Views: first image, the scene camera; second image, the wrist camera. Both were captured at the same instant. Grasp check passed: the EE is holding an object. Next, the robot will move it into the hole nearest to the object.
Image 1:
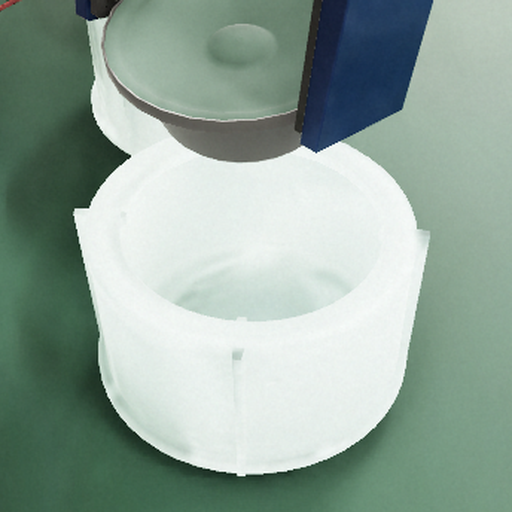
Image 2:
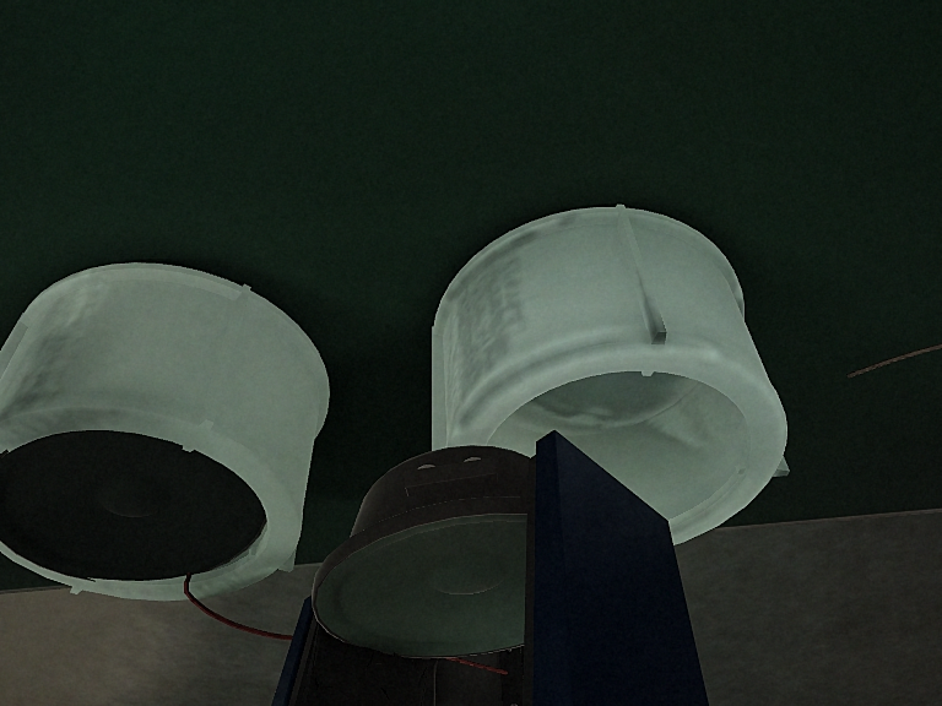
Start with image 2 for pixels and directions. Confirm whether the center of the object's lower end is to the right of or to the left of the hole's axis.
Left

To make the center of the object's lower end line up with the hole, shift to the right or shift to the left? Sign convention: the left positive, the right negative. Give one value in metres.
-0.029

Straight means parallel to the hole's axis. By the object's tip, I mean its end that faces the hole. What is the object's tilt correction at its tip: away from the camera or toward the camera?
The tip needs 5° away from the camera.

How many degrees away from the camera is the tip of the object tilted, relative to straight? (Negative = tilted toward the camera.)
-5°
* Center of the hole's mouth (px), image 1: (253, 221)
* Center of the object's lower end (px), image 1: (248, 111)
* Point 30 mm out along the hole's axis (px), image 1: (251, 84)
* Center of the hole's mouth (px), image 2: (614, 469)
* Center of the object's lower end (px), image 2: (458, 493)
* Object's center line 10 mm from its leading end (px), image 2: (465, 543)
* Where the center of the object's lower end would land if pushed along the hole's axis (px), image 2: (458, 475)
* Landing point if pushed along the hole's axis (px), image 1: (248, 127)
